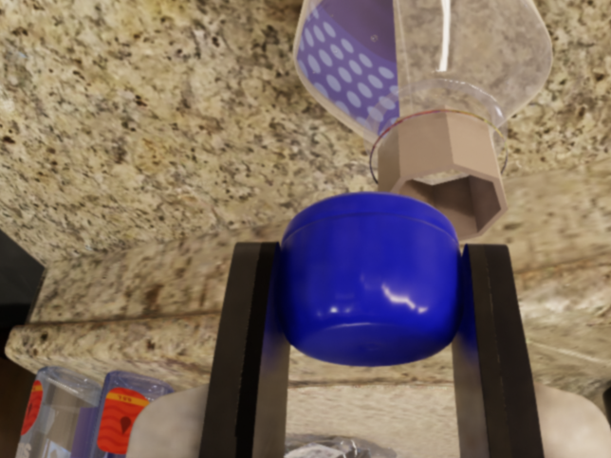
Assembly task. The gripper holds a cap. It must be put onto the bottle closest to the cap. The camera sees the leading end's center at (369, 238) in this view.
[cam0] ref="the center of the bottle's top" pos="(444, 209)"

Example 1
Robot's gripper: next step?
Swing the cap's tail end 4 degrees to the near side, pivoting on its leading end. Move the cap 14 mm right and 6 mm to the far side. Then guide it straight on.
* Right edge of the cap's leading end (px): (456, 233)
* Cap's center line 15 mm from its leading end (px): (370, 316)
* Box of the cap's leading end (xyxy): [283, 187, 456, 276]
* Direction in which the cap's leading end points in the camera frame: [-0.01, -0.80, 0.60]
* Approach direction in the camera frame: [0.00, -0.75, 0.66]
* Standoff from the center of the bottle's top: 10 mm
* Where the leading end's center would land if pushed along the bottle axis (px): (370, 194)
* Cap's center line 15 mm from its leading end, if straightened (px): (369, 313)
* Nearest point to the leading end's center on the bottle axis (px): (449, 252)
